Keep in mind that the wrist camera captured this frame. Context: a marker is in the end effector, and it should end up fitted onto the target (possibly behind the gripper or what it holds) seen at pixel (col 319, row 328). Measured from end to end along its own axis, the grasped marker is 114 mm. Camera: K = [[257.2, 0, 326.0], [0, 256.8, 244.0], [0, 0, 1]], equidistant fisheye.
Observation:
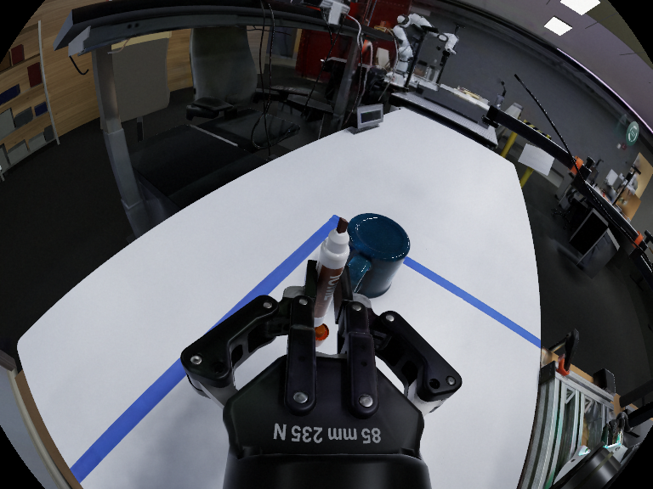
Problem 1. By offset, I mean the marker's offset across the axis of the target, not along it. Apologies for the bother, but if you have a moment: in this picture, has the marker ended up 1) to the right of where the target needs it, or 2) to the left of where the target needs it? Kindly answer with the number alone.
2

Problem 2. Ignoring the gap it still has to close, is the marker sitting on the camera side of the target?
No
